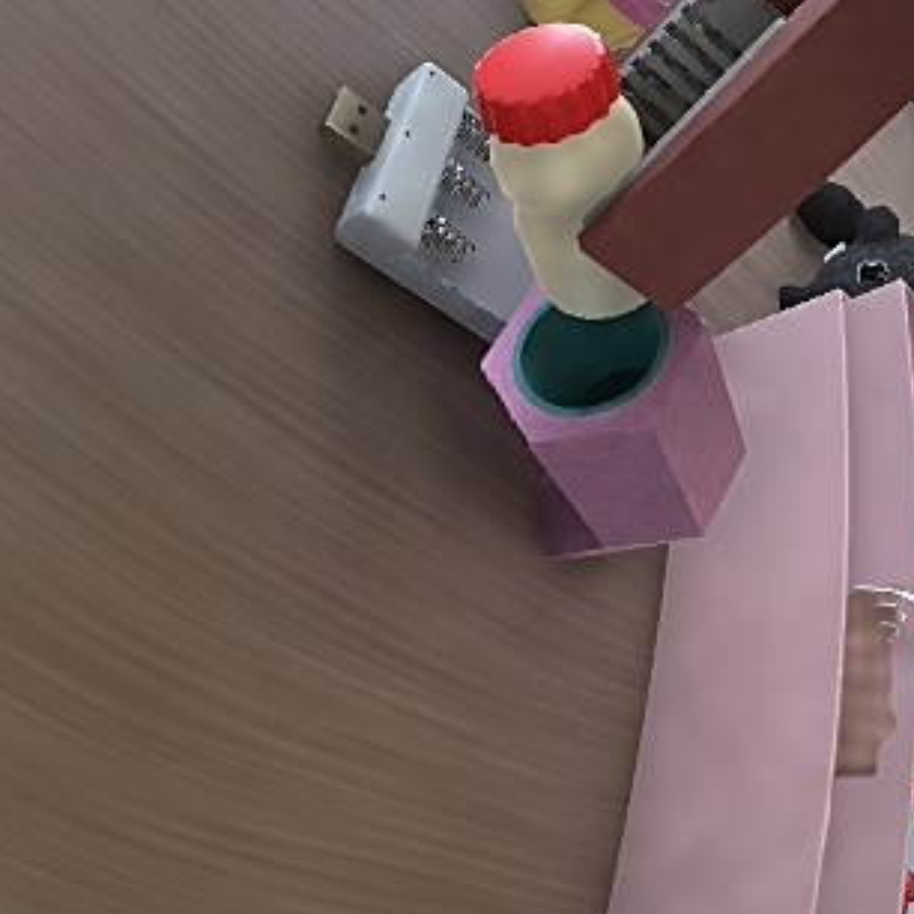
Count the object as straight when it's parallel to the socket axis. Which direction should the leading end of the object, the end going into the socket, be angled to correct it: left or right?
right
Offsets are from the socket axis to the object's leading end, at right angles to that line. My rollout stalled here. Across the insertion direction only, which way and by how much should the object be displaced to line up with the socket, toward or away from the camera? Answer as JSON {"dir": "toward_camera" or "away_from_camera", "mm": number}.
{"dir": "toward_camera", "mm": 10.0}
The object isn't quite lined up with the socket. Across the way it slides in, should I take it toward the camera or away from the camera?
toward
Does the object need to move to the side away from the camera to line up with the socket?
No
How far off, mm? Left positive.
-8.2 mm
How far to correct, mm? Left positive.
8.2 mm
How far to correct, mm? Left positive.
8.2 mm
